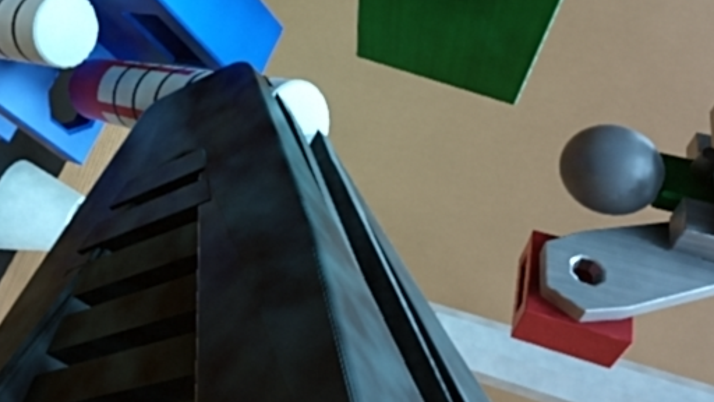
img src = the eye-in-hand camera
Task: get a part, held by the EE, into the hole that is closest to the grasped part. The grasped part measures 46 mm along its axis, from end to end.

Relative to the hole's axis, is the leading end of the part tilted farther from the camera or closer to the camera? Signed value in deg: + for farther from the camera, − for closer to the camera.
11

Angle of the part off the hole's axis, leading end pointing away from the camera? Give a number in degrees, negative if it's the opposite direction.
11

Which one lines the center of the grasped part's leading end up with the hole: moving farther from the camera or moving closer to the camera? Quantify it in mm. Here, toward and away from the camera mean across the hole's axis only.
0 mm

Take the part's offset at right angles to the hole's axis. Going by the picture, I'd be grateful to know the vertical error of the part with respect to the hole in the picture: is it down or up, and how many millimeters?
Up, 2 mm

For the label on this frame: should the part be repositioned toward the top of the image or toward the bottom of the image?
Bottom

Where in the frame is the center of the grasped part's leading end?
(87, 86)

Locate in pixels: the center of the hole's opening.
(76, 97)

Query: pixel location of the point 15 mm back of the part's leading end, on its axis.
(138, 96)

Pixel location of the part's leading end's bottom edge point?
(82, 112)

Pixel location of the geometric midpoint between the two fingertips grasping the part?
(228, 106)

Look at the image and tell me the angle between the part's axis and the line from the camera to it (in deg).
27 degrees

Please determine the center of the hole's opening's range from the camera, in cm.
11.5 cm

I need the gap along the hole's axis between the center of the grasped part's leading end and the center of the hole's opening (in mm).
2 mm

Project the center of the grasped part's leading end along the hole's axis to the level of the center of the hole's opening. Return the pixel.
(80, 85)

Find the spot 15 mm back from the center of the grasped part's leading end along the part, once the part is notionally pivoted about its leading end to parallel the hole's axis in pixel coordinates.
(154, 98)
